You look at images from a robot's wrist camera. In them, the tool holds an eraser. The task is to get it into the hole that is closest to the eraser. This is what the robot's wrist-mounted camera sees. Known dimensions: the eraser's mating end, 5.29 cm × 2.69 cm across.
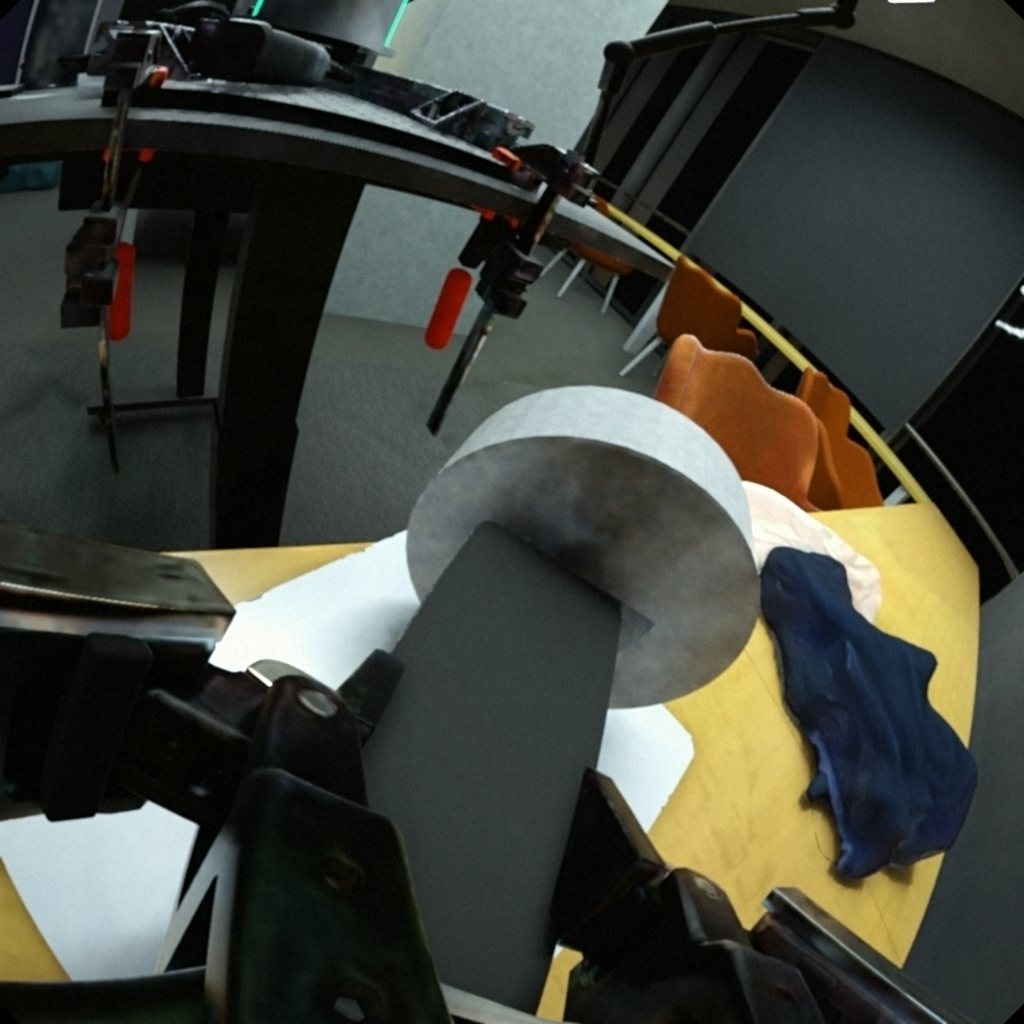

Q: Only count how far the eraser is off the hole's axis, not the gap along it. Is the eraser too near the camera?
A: Yes
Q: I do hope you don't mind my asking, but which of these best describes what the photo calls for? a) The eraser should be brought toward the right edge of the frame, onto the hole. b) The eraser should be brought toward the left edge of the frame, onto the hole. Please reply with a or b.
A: a
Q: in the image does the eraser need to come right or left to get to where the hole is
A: right
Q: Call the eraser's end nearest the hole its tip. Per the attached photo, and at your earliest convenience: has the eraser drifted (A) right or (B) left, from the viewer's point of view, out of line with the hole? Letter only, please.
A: B
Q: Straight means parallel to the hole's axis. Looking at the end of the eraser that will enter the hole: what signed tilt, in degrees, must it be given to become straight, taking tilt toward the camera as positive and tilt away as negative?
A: 7°
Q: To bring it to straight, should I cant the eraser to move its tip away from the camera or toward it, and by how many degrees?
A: Tip toward the camera, 7°
